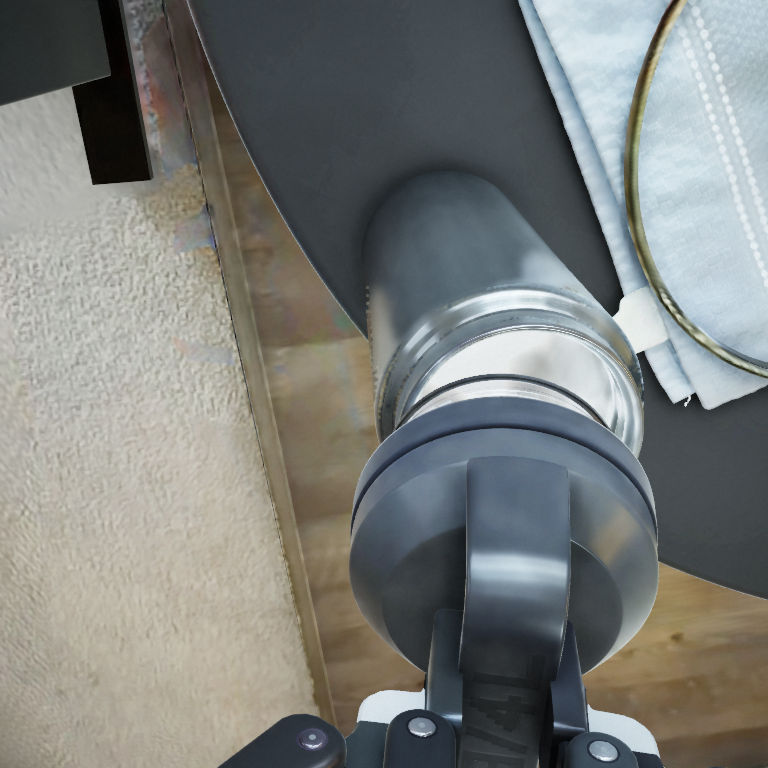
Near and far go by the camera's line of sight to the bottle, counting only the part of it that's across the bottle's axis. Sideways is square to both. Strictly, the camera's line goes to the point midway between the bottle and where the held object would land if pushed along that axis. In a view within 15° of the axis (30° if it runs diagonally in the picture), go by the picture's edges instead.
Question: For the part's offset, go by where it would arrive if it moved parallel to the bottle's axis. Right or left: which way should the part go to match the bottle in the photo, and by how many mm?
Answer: Right, 9.0 mm

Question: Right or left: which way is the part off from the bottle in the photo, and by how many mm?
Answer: Left, 9.0 mm

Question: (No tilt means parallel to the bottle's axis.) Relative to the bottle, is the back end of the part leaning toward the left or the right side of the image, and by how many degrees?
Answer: Toward the left side, 12 degrees

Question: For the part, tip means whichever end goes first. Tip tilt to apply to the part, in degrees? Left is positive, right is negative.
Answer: +12°

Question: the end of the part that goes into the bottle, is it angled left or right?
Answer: right

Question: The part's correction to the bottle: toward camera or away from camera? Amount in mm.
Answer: Toward camera, 1.8 mm.

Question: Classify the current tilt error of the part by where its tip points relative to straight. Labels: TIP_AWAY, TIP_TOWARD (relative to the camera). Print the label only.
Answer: TIP_TOWARD

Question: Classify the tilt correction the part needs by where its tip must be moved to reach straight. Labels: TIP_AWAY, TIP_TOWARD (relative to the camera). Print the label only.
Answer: TIP_AWAY
